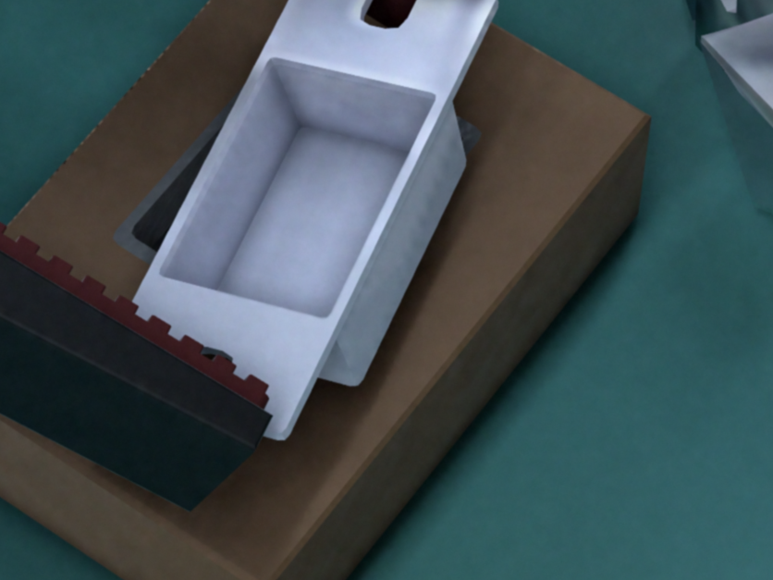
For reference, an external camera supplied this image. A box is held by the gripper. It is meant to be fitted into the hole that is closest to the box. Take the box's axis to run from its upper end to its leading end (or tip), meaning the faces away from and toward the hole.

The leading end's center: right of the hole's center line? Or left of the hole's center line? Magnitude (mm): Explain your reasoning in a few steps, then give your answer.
Leading end at (329, 253), hole at (298, 185)
Gap along the axis ≈ 5.8 mm
Pushed straight in, it lands at (329, 277)
Its miss has a component of 29.1 px right
Scale that way ≈ 8.37 px/mm
Offset = 29.1 / 8.37 = 3.5 mm
Answer: 3.5 mm right
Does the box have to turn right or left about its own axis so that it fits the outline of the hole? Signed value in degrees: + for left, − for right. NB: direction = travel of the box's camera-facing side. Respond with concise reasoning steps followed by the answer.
Across its leading end, its midline runs from (243, 231) to (416, 275)
Matched to the hole, that would run from (253, 215) to (406, 291)
So it's rolled about 12° right
Answer: 12
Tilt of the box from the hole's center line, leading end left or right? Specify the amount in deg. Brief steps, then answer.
Leading end at (329, 253)
10 mm back along its center line: (307, 206)
If it were straight, that would be at (328, 208)
The difference has a component of 20.7 px left
At about 8.71 px/mm, that's 20.7 / 8.71 = 2.4 mm
Its upper end leans asin(2.4 / 10) = 14° that way, so its leading end points right
Answer: 14° right
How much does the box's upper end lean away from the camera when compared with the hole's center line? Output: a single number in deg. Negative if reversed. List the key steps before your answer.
Leading end at (329, 253)
10 mm back along its center line: (307, 206)
If it were straight, that would be at (328, 208)
The difference has a component of 4.3 px away from the camera
At about 7.44 px/mm, that's 4.3 / 7.44 = 0.6 mm
Its upper end leans asin(0.6 / 10) = 3° that way, so its leading end points toward the camera
Answer: 3
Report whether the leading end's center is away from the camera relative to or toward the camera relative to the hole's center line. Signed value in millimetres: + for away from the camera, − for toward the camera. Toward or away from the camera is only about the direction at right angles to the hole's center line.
-13.0
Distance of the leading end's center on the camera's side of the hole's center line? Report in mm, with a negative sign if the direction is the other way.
13.0
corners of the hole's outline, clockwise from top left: (300, 37), (466, 137), (297, 340), (127, 233)
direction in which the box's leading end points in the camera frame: [0.24, 0.52, 0.82]
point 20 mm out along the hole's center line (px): (296, 93)
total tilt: 14°
